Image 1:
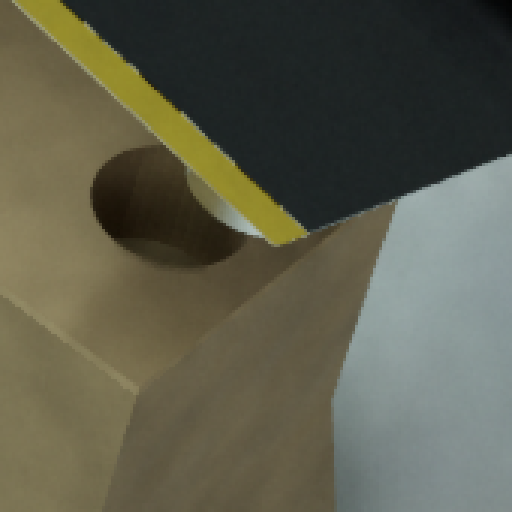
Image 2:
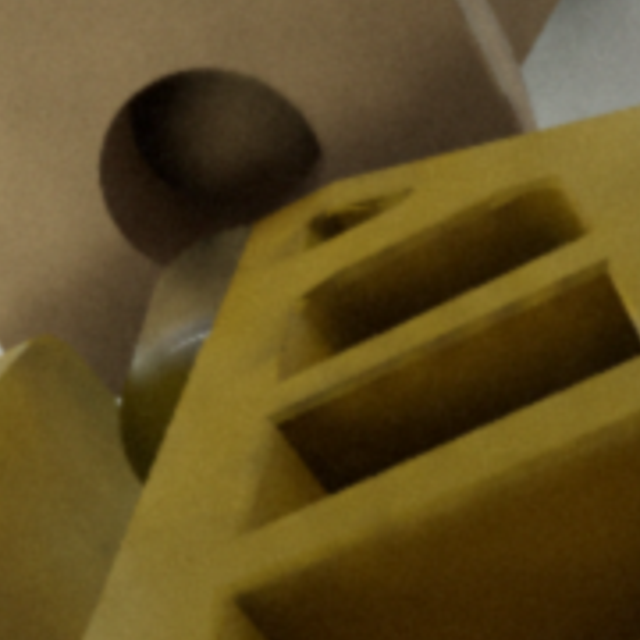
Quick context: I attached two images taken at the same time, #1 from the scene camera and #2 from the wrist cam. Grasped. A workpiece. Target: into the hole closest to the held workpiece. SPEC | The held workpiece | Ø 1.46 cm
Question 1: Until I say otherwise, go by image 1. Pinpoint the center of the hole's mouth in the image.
(172, 205)

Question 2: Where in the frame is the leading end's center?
(261, 183)

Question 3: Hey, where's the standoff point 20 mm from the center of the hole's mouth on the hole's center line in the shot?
(215, 56)

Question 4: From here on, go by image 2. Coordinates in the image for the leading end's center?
(263, 327)

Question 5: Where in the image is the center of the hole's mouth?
(210, 176)

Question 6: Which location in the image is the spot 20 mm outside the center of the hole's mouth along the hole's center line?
(171, 311)

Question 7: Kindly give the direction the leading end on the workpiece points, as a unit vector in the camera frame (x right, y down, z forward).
[0.11, -0.33, 0.94]

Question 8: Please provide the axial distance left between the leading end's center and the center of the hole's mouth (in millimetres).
9.0

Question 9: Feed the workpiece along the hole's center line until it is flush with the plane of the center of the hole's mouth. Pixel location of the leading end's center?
(273, 266)

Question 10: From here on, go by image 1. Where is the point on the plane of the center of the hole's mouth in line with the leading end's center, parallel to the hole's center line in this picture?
(241, 249)

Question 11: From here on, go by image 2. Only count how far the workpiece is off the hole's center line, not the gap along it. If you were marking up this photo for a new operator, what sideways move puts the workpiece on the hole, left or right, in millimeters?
Left, 5.5 mm

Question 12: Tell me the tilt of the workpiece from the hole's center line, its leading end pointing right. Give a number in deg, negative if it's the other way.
0

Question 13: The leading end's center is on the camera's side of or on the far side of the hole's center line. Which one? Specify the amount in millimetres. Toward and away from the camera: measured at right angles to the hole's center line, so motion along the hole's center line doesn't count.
5.5 mm to the far side

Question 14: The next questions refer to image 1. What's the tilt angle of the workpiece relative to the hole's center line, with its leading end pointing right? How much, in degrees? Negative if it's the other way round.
0

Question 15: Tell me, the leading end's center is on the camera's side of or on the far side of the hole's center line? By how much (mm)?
2.8 mm to the camera's side

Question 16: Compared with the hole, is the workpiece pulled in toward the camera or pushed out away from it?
Pulled in
